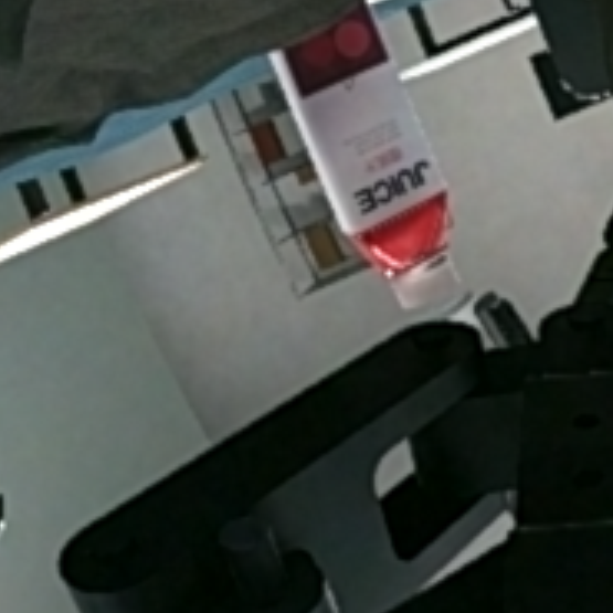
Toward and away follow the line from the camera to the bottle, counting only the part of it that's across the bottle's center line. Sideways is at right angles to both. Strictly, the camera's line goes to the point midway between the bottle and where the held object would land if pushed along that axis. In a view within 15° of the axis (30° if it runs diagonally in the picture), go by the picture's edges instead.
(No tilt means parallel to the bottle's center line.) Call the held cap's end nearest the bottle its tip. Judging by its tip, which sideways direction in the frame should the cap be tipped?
Right

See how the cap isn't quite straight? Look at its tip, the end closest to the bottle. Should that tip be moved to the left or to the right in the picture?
Right

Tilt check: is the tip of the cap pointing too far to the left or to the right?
left
